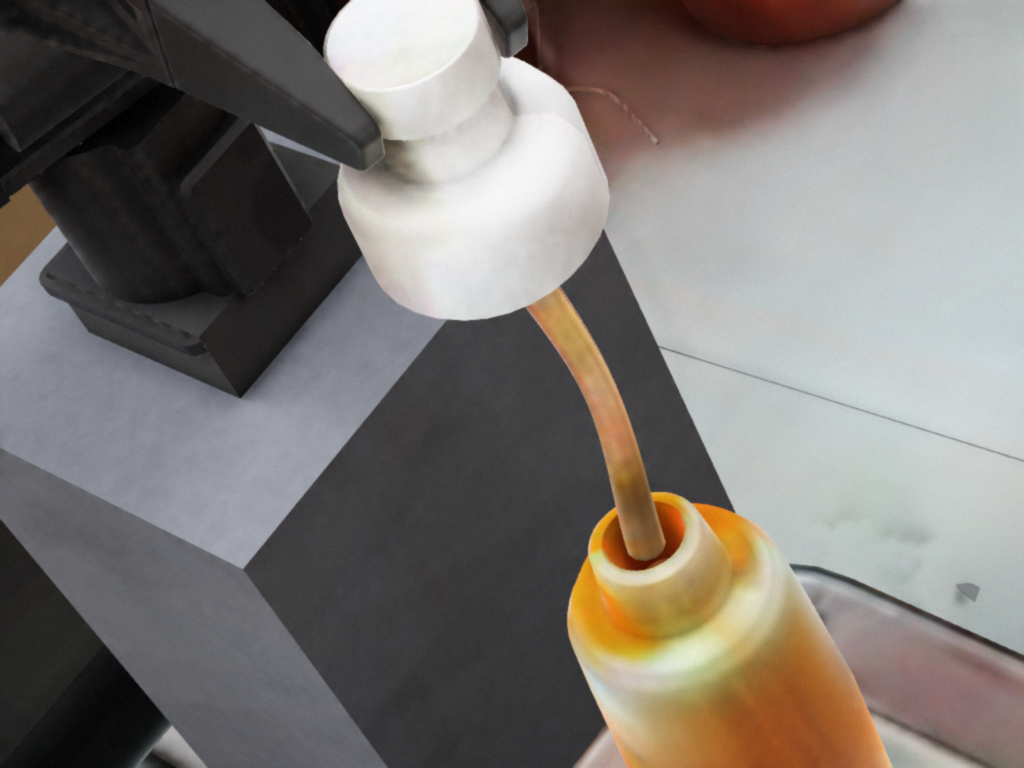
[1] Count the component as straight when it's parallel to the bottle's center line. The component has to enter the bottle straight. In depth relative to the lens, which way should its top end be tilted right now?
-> Away from the lens
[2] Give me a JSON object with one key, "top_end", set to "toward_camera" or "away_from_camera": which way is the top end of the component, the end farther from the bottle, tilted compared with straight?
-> {"top_end": "toward_camera"}
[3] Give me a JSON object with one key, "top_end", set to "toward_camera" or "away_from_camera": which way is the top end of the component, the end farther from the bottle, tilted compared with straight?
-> {"top_end": "toward_camera"}
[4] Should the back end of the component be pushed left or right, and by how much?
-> Left, 2°
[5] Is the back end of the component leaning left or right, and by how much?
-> Right, 2°
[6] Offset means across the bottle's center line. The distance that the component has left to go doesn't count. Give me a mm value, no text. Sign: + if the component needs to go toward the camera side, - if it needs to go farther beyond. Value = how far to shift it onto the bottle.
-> -2.6
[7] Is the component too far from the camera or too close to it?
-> Too close to the camera, by 2.6 mm.
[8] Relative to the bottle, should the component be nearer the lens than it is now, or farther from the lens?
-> Farther
